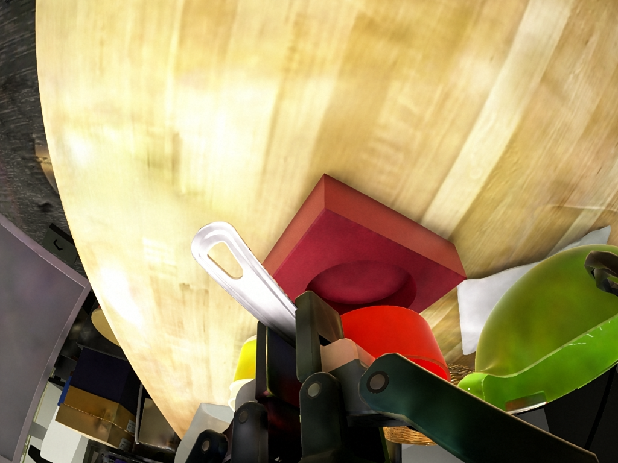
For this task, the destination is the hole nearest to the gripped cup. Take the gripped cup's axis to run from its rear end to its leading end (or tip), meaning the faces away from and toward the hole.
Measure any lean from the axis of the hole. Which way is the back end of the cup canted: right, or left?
It's canted right.

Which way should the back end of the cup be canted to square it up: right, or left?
It should be canted left.

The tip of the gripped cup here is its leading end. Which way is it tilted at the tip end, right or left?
left

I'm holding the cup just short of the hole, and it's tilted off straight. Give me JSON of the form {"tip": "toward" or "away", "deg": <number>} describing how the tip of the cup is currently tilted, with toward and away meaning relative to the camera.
{"tip": "away", "deg": 11}

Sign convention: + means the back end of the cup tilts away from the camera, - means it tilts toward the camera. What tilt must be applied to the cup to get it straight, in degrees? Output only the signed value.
+11

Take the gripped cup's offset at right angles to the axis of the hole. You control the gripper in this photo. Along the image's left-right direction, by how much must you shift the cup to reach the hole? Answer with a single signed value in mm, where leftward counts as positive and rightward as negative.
+4 mm
